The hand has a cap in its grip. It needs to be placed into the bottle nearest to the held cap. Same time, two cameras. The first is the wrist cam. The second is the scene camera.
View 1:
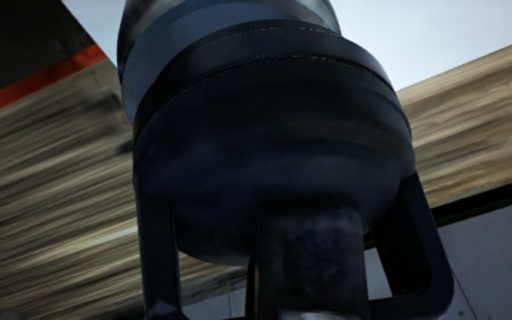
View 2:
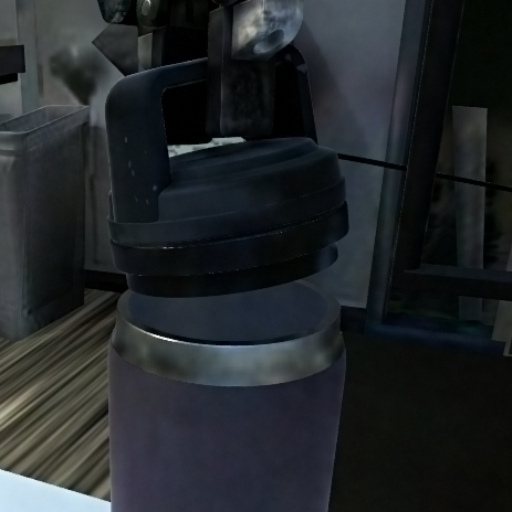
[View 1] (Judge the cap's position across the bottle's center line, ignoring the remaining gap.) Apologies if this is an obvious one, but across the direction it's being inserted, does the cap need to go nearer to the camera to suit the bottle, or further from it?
further

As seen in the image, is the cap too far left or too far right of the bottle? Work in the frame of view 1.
Too far right

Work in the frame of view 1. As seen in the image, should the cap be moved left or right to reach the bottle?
Left

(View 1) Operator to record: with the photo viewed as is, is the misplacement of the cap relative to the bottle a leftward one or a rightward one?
Rightward

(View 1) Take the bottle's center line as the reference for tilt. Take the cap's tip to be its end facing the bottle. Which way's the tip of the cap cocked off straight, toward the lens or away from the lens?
Toward

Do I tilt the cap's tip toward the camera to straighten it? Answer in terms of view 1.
No.
